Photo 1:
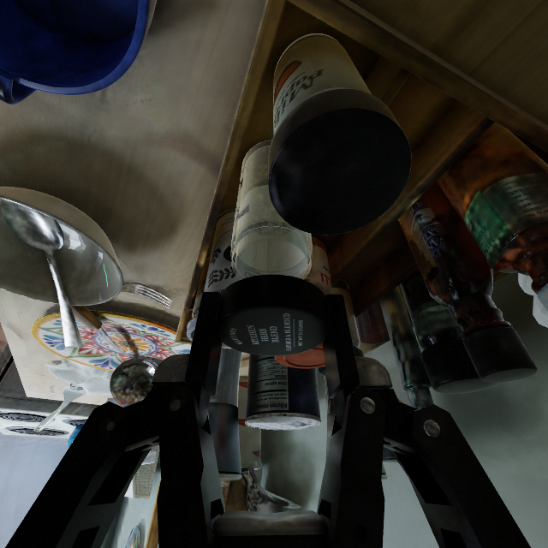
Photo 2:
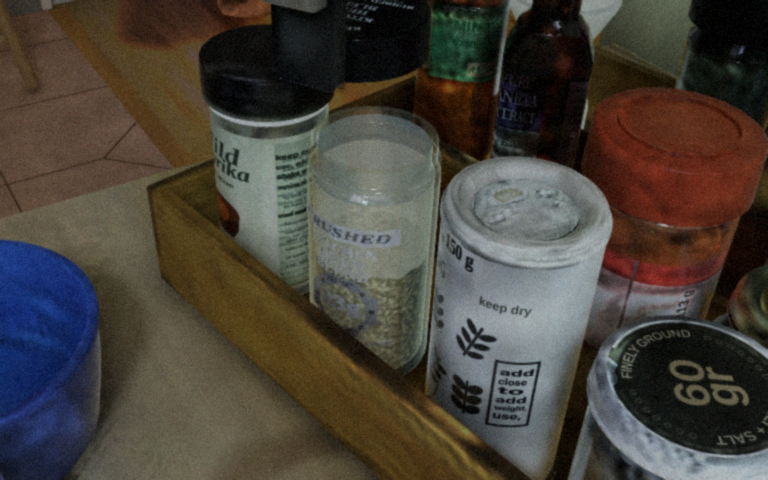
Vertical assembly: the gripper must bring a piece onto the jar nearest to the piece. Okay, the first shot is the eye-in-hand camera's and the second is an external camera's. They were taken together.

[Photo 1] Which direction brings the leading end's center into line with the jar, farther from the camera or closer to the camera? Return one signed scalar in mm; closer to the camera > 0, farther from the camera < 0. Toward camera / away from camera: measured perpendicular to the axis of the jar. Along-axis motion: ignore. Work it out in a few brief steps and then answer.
Photo 1: leading end at [272, 306], jar at [271, 267]
Photo 2: leading end at [353, 47], jar at [375, 137]
Let g be the gap along the axis, d the offset away from photo 1's camera, and s the offset to the right in photo 1
s ≈ 0.7 mm
In photo 1 it looks 18.1 mm out along the axis: 0.77 g + 0.63 d = 18.1
In photo 2 it looks 28.5 mm out along the axis: 0.86 g - 0.22 d + 0.47 s = 28.5
Solving: g = 30.6 mm, d = -8.6 mm
Answer: -8.6

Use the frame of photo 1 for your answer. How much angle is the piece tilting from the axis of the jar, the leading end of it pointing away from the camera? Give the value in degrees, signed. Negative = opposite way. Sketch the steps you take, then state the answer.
If it were straight, the piece would be seen about 59° from end-on
It's seen about 59° from end-on
Its tail end leans 59 - 59 = 0°
Answer: 0
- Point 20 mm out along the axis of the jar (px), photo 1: [271, 297]
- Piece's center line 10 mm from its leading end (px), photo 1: [272, 326]
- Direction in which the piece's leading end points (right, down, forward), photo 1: [0.00, -0.79, 0.61]
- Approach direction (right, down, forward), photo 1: [0.00, -0.79, 0.61]
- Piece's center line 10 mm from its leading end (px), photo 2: [354, 18]
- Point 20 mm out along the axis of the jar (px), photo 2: [376, 84]
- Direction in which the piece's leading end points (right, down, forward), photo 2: [-0.04, 0.79, 0.61]
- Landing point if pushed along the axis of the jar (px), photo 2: [352, 130]
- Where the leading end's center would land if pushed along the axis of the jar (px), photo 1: [272, 256]
